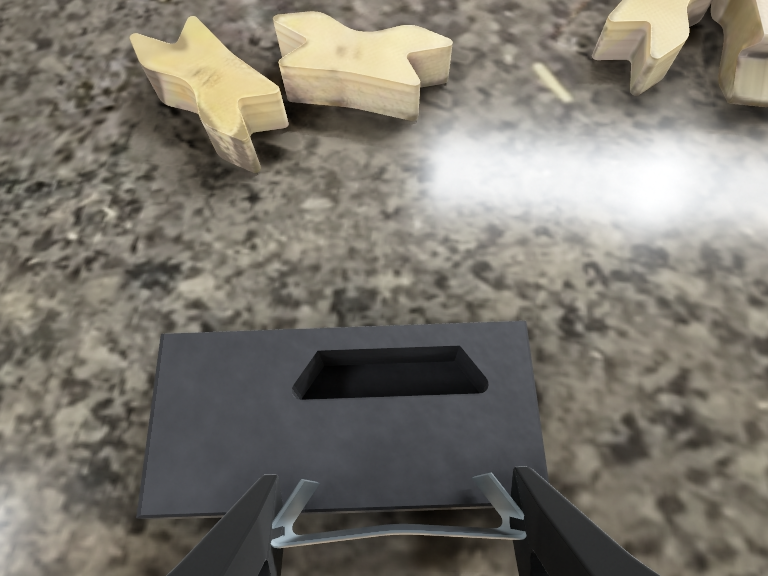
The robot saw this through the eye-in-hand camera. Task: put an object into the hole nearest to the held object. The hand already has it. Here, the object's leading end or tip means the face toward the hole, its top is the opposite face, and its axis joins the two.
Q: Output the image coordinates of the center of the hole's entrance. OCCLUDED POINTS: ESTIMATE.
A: (389, 371)
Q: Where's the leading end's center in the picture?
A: (396, 506)
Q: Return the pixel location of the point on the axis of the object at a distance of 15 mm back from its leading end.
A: (397, 508)
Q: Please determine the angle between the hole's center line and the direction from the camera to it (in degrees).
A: 15
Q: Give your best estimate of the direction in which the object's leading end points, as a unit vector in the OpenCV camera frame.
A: [0.01, 0.35, 0.94]
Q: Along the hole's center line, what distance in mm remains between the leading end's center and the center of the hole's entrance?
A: Unclear when looking along the axis: probably 0 to 8 mm. A side view would settle it.
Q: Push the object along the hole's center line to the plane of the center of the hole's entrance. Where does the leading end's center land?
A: (396, 507)
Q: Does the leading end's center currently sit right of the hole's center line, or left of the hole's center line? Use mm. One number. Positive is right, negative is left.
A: +1
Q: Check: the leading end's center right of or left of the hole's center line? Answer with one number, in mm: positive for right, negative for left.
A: +1
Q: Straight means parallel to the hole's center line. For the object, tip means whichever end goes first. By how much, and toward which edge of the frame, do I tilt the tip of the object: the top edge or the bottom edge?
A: 3° toward the bottom edge
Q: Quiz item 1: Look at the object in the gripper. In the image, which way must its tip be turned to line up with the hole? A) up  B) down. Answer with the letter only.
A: B
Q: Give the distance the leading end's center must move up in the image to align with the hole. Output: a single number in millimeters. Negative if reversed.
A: +31
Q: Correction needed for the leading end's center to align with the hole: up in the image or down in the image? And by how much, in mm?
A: 31 mm up
